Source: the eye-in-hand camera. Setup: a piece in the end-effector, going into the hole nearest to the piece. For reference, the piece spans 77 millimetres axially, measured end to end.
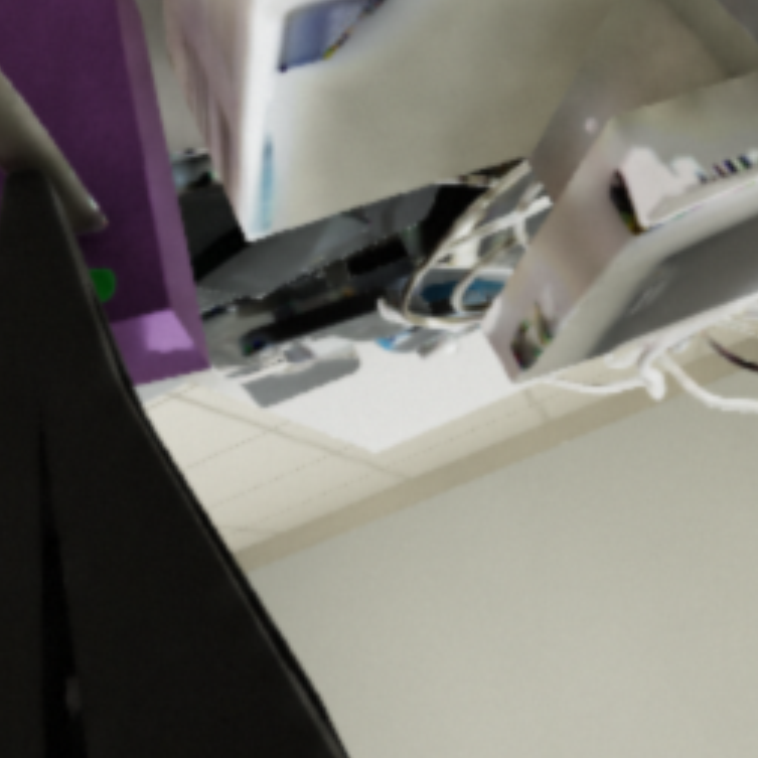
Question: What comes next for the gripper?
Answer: Tilt the piece's back end 4° toward the top of the picture, pivoting on its leading end. Move the piece 10.0 mm toward the bottom of the picture. Then guide it straight in.

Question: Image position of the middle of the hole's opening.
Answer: (81, 288)

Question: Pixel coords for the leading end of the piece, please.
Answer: (85, 228)

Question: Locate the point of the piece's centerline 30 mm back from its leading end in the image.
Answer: (18, 154)

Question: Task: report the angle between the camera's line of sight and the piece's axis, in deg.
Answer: 26°

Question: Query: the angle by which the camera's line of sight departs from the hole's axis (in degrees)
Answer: 27°

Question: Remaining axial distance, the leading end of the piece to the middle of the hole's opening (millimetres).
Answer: 0.2 mm

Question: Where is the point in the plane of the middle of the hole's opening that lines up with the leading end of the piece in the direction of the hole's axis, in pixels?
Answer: (85, 229)
